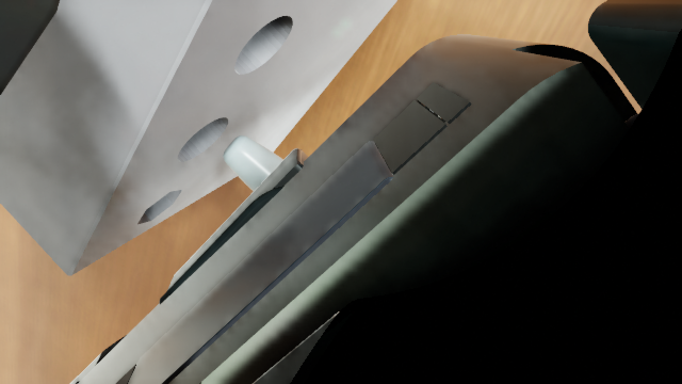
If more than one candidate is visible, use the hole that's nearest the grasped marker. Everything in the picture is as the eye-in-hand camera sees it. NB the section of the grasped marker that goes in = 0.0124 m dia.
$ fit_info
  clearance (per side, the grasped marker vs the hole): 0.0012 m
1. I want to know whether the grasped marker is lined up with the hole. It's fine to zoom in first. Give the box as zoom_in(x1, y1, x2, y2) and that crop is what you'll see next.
zoom_in(160, 70, 290, 200)
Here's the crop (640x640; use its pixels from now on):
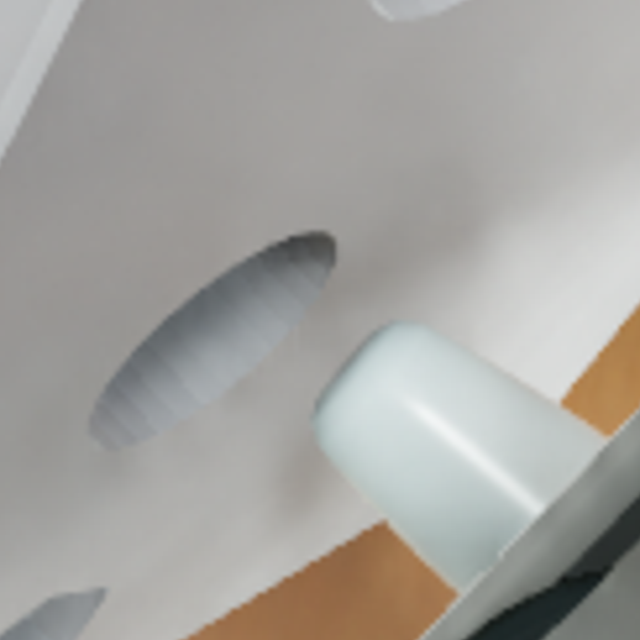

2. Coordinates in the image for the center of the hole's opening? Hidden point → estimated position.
(215, 342)

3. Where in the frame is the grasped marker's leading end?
(346, 364)

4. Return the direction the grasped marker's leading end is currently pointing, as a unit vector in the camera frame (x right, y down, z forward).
[-0.72, -0.62, -0.32]

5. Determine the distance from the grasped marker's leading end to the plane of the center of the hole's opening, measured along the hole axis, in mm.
4.0

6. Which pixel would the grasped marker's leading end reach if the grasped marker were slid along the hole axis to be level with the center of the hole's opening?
(290, 304)

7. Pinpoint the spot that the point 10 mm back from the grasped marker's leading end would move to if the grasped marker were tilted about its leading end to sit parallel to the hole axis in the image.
(486, 514)

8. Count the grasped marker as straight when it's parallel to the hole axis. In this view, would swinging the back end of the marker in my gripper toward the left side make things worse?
No

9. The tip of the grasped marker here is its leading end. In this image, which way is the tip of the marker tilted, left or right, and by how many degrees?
Left, 8.2 degrees

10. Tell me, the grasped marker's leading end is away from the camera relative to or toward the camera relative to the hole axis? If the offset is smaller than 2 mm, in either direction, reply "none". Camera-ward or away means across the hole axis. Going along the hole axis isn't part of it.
away

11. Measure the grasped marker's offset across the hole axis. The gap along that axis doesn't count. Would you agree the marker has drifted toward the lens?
No

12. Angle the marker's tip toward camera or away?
away

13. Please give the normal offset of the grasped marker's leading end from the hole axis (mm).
5.0
